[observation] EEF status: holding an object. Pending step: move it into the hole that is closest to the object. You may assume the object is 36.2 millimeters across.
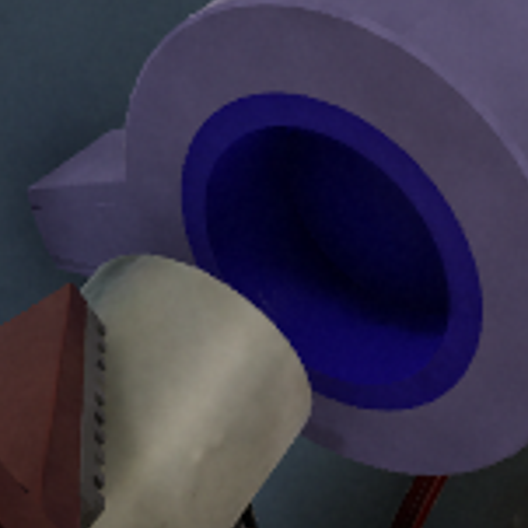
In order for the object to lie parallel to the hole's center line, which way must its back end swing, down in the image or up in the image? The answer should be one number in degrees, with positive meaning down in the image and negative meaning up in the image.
-11

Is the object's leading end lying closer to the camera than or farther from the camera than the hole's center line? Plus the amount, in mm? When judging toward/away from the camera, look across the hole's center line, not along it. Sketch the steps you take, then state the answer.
Leading end at (198, 349), hole at (318, 262)
Gap along the axis ≈ 9.1 mm
Pushed straight in, it lands at (240, 314)
Its miss has a component of 92.6 px farther from the camera
Scale that way ≈ 4.63 px/mm
Offset = 92.6 / 4.63 = 20.0 mm
Answer: Farther, 20.0 mm

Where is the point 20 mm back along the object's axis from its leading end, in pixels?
(119, 453)

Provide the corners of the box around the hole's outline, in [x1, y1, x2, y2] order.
[204, 126, 448, 384]

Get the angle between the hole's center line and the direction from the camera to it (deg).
51°
